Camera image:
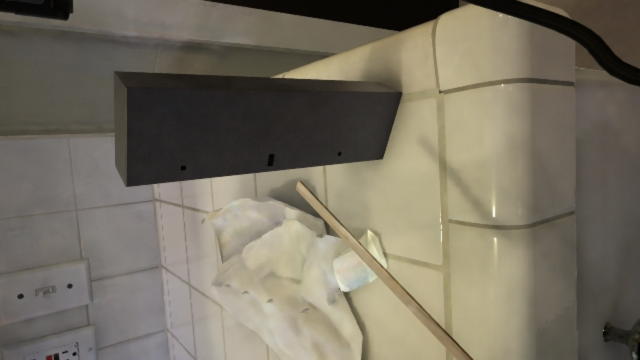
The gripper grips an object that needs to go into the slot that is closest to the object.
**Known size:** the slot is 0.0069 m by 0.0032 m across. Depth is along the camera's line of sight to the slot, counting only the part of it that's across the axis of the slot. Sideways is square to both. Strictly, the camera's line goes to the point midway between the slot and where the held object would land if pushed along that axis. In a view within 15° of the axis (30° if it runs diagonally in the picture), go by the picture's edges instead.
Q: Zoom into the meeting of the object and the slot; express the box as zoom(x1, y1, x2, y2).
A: zoom(250, 140, 350, 240)
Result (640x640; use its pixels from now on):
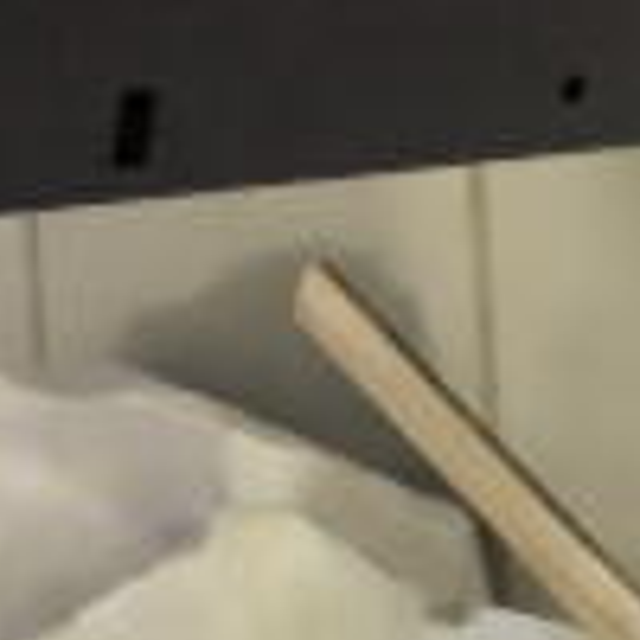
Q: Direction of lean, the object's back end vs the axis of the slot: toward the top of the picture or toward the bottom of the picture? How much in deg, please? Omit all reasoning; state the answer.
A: down, 3 deg
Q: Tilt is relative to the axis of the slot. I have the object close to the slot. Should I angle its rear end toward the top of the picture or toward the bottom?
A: Top
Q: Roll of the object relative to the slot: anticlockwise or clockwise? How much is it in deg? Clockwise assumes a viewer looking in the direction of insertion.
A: Unclear from this view: probably between 10 deg clockwise and 19 deg anticlockwise. I'd look again from closer, or from another side.
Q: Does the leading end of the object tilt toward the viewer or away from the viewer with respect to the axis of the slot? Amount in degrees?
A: toward, 20 deg
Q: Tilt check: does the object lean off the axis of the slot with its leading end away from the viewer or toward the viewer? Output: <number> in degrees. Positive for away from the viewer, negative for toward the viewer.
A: -20
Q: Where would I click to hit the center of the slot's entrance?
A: [134, 128]
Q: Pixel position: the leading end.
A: [306, 283]
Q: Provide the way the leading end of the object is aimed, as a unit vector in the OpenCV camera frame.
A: [-0.65, -0.65, 0.40]
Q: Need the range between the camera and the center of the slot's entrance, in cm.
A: 21.1 cm
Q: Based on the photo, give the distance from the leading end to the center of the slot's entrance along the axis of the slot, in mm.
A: 26.3 mm
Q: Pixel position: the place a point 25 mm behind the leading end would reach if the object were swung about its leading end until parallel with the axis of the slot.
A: [506, 467]
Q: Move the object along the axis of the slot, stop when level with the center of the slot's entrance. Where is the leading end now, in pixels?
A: [130, 121]
